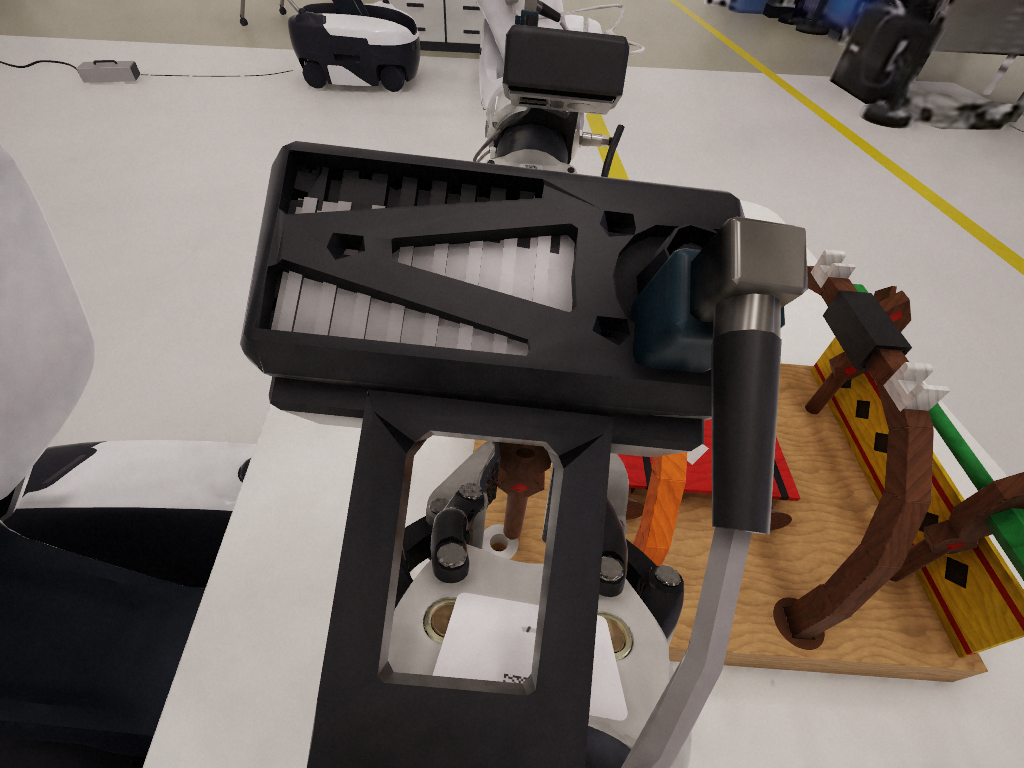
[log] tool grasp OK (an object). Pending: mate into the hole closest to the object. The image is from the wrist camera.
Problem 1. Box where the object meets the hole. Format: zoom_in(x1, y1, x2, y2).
zoom_in(460, 470, 560, 570)
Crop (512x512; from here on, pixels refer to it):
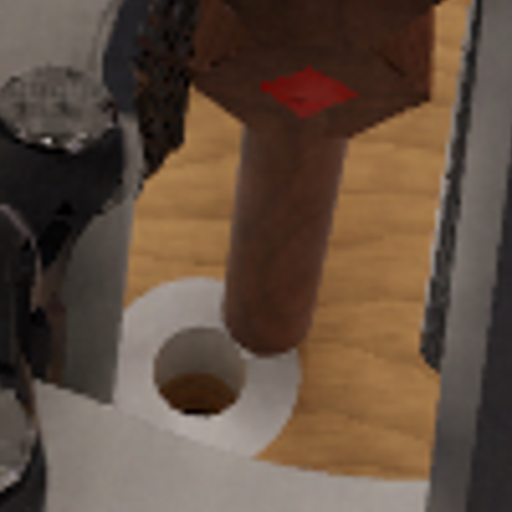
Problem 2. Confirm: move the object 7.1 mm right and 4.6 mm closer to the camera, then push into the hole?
Not yet. That move goes the wrong way. Tilt the object's top 5° farther from the camera, pivoting on its lower end. Move the object 7.1 mm left and 4.6 mm closer to the camera. Then slide it straight in.
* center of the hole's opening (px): [200, 371]
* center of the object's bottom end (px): [266, 322]
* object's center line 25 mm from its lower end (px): [278, 241]
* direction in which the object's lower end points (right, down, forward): [-0.06, 0.61, 0.79]
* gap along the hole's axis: 5.7 mm
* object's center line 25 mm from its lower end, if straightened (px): [279, 222]
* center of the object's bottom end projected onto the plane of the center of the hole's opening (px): [263, 343]
